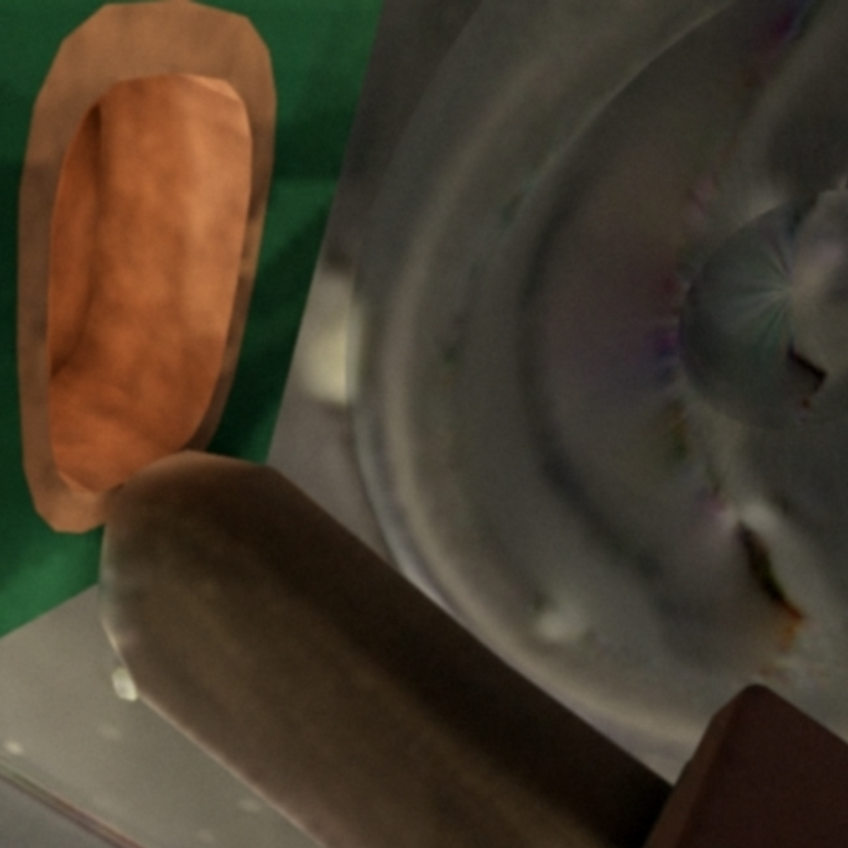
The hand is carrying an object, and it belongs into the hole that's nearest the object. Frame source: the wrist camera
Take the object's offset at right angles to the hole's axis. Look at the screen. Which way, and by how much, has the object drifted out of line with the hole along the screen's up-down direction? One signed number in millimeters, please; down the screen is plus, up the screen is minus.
+15 mm

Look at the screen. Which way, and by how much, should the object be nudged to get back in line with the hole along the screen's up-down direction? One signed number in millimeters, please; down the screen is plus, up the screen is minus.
-15 mm

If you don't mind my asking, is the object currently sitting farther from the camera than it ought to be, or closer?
farther

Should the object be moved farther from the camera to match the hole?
No

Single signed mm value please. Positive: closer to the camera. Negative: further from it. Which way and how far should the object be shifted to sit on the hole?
14

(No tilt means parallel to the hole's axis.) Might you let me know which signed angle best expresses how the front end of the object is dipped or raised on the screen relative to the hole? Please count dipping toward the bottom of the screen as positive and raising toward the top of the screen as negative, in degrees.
-4.9°
